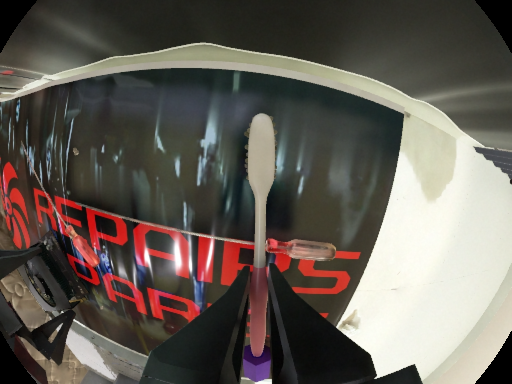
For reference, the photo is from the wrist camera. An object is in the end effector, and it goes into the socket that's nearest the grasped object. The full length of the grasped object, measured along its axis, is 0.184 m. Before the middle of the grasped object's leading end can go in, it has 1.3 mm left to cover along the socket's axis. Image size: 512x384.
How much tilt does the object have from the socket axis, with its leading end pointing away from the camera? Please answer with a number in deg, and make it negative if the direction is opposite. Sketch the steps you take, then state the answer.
If it were straight, the object would be seen about 30° from end-on
It's seen about 25° from end-on
Its back end leans 30 - 25 = 5° nearer to the camera, so its leading end points further from the camera
Answer: 5
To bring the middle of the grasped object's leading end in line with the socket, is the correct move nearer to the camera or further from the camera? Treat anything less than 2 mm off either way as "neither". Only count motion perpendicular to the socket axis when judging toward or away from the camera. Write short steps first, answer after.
Leading end at [257, 355], socket at [257, 353]
Gap along the axis ≈ 1.3 mm
Pushed straight in, it lands at [257, 356]
Its miss has a component of 3.1 px nearer to the camera
Scale that way ≈ 0.87 px/mm
Offset = 3.1 / 0.87 = 3.6 mm
Answer: Further
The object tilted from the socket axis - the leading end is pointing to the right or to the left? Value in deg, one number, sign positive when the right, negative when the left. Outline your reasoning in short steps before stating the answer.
Leading end at [257, 355]
50 mm back along its center line: [257, 327]
If it were straight, that would be at [256, 323]
The difference has a component of 1.0 px to the right
At about 1.41 px/mm, that's 1.0 / 1.41 = 0.7 mm
Its back end leans asin(0.7 / 50) = 1° that way, so its leading end points to the left
Answer: -1
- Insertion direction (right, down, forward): [0.01, 0.97, 0.23]
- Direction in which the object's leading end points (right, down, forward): [-0.01, 0.95, 0.31]
